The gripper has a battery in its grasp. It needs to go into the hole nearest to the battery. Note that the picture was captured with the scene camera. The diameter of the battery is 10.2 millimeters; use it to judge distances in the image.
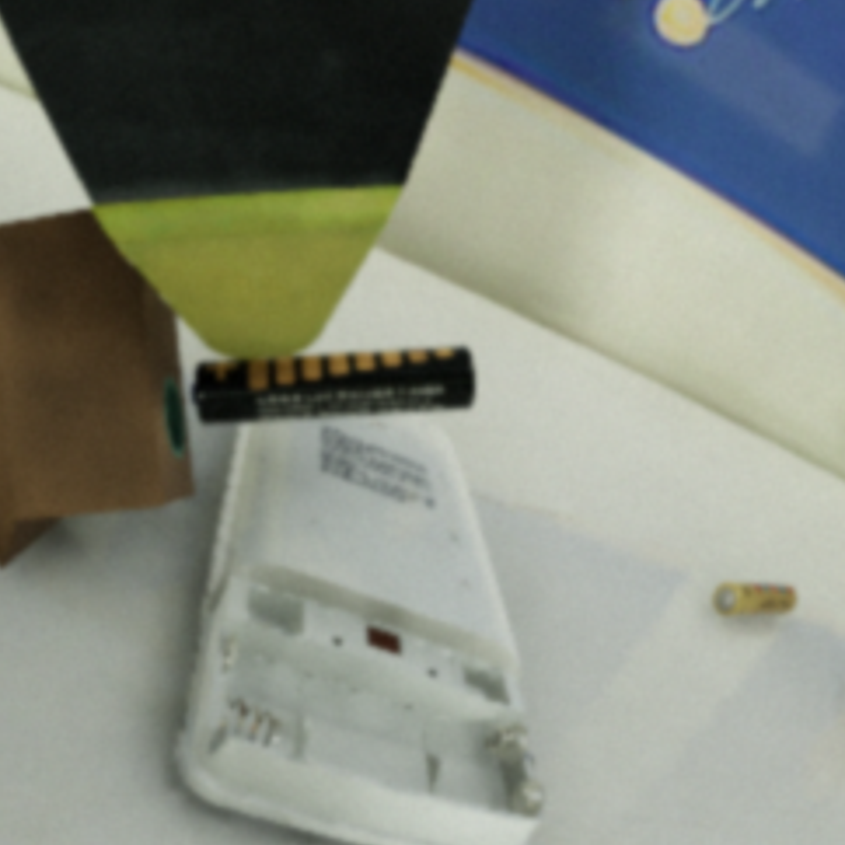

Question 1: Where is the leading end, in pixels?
(192, 394)
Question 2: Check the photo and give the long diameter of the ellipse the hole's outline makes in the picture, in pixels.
68 px
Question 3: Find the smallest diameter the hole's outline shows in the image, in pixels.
15 px
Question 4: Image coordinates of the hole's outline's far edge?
(181, 415)
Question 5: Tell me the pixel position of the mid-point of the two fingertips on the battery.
(263, 365)
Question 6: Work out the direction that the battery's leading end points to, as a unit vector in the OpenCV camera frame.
[-1.00, 0.06, -0.04]
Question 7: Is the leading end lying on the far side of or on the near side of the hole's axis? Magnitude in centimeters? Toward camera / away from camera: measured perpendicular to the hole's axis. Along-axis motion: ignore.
Hard to tell from this view: somewhere between 1.1 cm to the near side and 0.0 cm. I'd look again from closer, or from another side.
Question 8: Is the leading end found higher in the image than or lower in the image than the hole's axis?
higher
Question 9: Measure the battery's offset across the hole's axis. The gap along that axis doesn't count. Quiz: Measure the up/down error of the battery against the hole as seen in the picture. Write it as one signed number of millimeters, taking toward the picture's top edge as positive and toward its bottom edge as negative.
+3 mm
